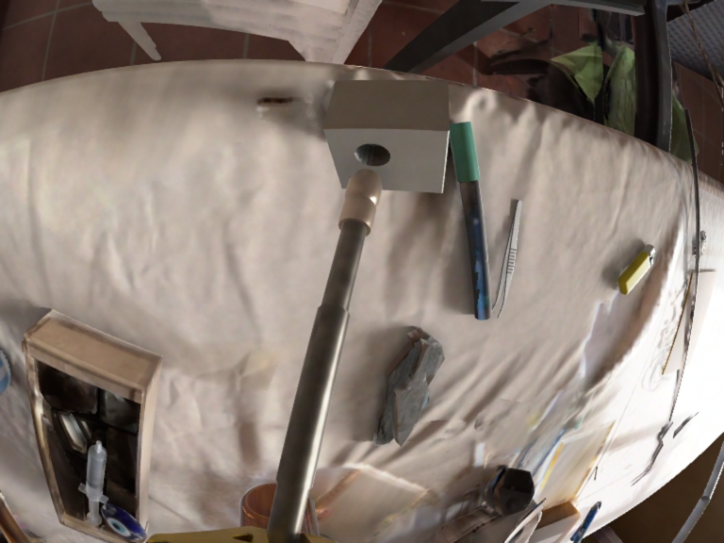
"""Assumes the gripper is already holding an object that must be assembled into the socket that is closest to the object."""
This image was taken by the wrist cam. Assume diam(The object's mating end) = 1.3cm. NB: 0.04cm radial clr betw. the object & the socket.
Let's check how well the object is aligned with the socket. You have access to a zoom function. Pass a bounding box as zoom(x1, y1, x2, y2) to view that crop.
zoom(280, 90, 490, 300)
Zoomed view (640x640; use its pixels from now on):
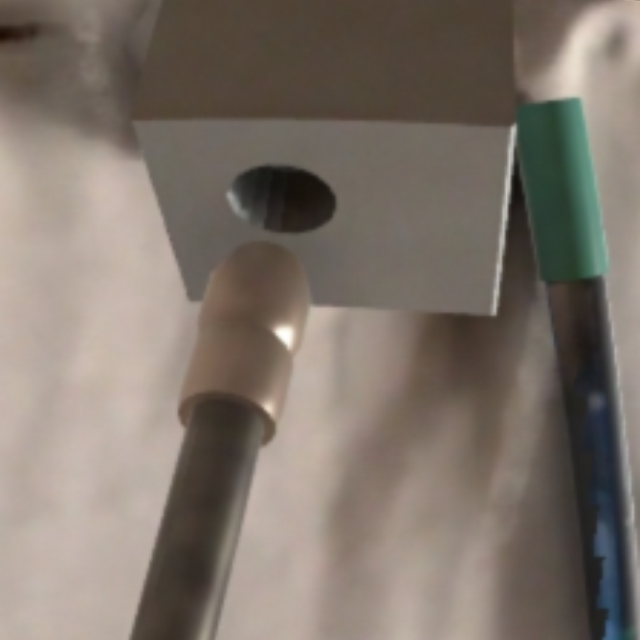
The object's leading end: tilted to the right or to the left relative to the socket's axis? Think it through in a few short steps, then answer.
Leading end at (267, 262)
50 mm back along its center line: (180, 611)
If it were straight, that would be at (211, 636)
The difference has a component of 34.1 px to the left
At about 9.36 px/mm, that's 34.1 / 9.36 = 3.6 mm
Its rear end leans asin(3.6 / 50) = 4° that way, so its leading end points to the right
Final answer: Right
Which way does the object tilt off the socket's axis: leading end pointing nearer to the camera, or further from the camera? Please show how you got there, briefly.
If it were straight, the object would be seen about 54° from end-on
It's seen about 47° from end-on
Its rear end leans 54 - 47 = 7° nearer to the camera, so its leading end points further from the camera
Final answer: Further
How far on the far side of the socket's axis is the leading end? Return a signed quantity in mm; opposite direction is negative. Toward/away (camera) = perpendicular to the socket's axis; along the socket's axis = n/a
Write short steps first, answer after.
Leading end at (267, 262), socket at (282, 200)
Gap along the axis ≈ 6.2 mm
Pushed straight in, it lands at (272, 225)
Its miss has a component of 25.7 px further from the camera
Scale that way ≈ 4.72 px/mm
Offset = 25.7 / 4.72 = 5.4 mm
Final answer: 5.4
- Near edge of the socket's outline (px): (287, 165)
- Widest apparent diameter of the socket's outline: 109 px
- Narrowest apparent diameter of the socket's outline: 67 px
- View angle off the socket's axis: 51 degrees
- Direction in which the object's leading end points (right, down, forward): [0.19, -0.87, 0.46]
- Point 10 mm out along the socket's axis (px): (273, 262)
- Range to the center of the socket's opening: 14.0 cm
